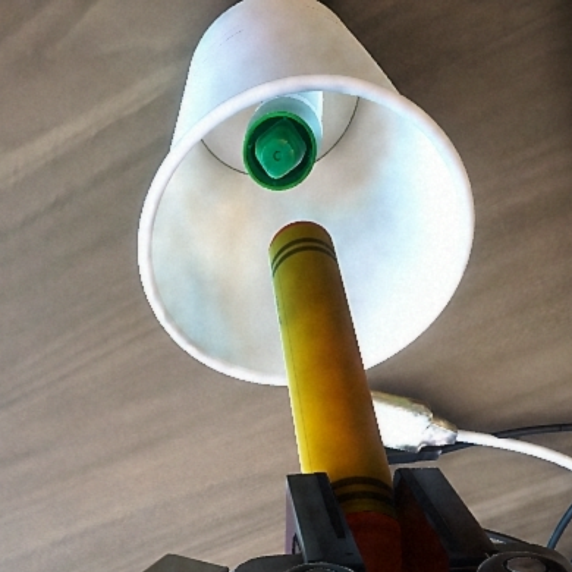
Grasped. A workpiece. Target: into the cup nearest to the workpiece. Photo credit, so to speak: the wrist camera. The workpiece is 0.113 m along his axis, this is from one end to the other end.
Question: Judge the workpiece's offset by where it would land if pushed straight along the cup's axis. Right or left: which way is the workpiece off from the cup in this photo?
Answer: It's off to the left.
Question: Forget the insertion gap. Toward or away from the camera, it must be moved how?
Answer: Away from the camera
